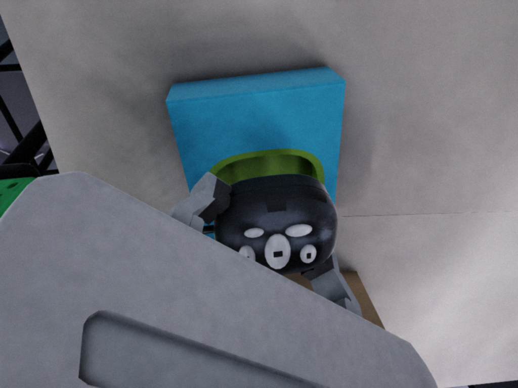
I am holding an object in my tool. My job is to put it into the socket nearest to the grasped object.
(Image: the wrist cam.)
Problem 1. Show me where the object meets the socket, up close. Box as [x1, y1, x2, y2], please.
[160, 140, 370, 350]
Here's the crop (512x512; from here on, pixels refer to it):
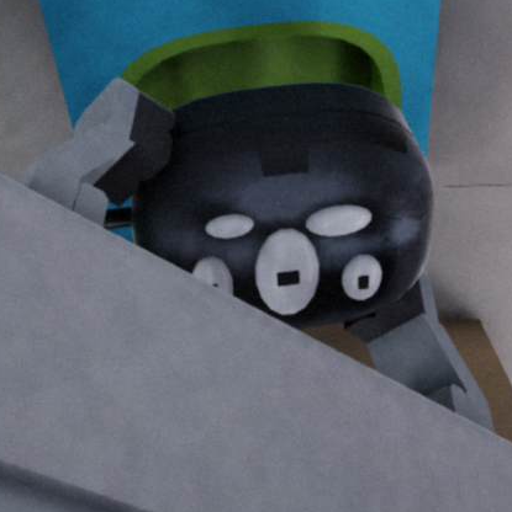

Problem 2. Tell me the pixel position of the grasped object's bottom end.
[273, 179]

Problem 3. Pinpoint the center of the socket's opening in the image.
[258, 132]

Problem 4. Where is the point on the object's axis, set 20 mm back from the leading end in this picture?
[285, 233]

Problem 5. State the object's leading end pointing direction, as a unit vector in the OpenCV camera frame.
[-0.10, -0.55, 0.83]

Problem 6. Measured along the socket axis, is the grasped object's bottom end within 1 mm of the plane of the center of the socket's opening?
no

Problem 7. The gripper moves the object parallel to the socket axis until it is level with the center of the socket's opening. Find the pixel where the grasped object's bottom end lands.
[261, 129]

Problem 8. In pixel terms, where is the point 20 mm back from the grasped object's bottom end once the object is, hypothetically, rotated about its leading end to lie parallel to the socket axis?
[286, 236]

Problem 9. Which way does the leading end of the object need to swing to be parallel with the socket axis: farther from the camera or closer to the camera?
closer

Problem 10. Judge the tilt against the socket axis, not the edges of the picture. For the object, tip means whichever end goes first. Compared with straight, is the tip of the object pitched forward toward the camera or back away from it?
The tip is pitched back away from the camera.
